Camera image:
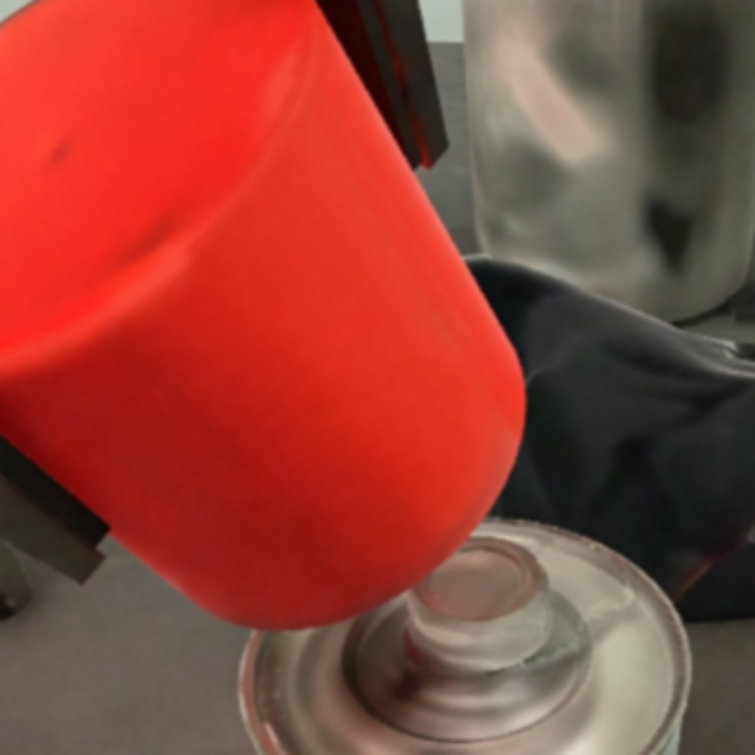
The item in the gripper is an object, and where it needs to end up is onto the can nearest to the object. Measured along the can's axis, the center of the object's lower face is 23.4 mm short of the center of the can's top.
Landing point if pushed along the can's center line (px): (357, 578)
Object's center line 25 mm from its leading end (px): (224, 320)
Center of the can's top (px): (476, 576)
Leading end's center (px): (333, 448)

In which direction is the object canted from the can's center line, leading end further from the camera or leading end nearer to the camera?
Further

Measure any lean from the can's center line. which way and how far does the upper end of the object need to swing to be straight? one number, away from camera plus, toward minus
+14°
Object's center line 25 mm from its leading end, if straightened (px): (301, 272)

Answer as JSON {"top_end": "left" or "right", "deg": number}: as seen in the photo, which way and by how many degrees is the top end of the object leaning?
{"top_end": "left", "deg": 22}

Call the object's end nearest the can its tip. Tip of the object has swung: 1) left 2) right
2
